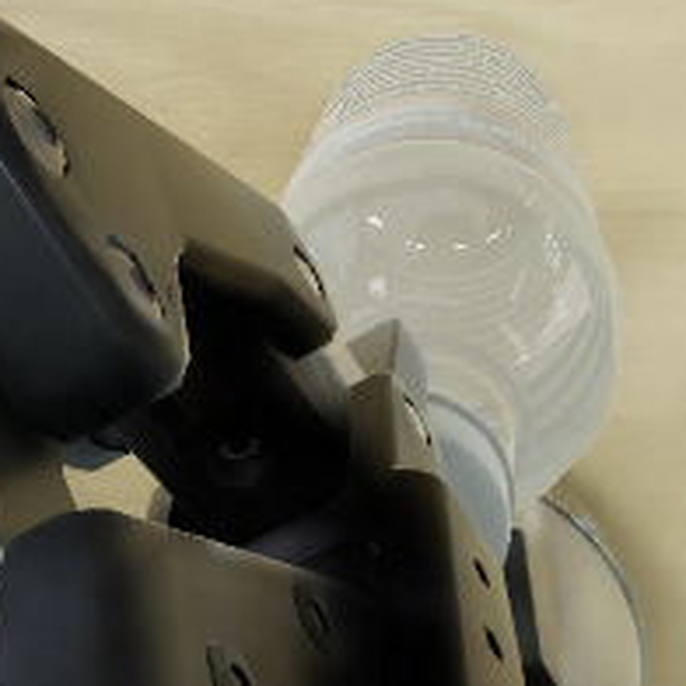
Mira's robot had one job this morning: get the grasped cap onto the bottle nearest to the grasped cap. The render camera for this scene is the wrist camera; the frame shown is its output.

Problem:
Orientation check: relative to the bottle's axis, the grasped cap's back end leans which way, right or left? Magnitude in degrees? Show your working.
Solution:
Leading end at [399, 496]
10 mm back along its center line: [397, 527]
If it were straight, that would be at [395, 534]
The difference has a component of 1.3 px right
At about 8.28 px/mm, that's 1.3 / 8.28 = 0.2 mm
Its back end leans asin(0.2 / 10) = 1° that way, so its leading end points left
=> 1° right
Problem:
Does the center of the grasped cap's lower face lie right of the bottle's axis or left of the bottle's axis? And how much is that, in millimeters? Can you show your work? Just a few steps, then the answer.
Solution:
Leading end at [399, 496], bottle at [420, 446]
Gap along the axis ≈ 15.1 mm
Pushed straight on, it lands at [404, 445]
Its miss has a component of 16.2 px left
Scale that way ≈ 7.25 px/mm
Offset = 16.2 / 7.25 = 2.2 mm
=> 2.2 mm left
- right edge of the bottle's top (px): [513, 454]
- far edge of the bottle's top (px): [413, 527]
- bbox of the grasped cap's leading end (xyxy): [285, 386, 514, 599]
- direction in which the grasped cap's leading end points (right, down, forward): [0.06, -0.32, 0.95]
